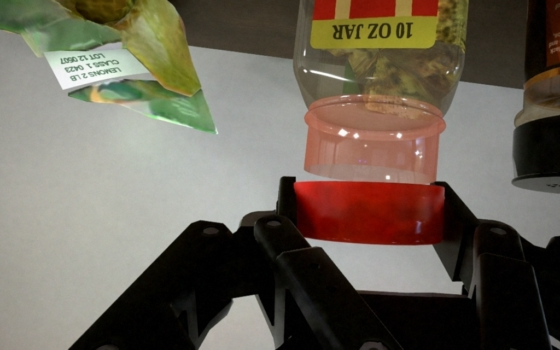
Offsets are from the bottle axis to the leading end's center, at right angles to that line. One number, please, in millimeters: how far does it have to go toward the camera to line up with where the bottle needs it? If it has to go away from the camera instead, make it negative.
+2.8 mm
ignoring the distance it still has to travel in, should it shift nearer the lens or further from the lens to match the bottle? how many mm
nearer the lens, 2.8 mm
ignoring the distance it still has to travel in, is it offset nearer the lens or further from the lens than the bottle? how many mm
further from the lens, 2.8 mm
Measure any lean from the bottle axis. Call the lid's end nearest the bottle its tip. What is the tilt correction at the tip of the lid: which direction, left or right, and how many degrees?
Right, 4°
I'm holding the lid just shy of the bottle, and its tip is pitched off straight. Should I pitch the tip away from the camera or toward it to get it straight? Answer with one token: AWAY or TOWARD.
AWAY
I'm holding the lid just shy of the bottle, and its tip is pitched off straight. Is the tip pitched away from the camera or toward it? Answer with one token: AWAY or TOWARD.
TOWARD
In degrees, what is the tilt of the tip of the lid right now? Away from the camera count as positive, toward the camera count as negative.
-4°
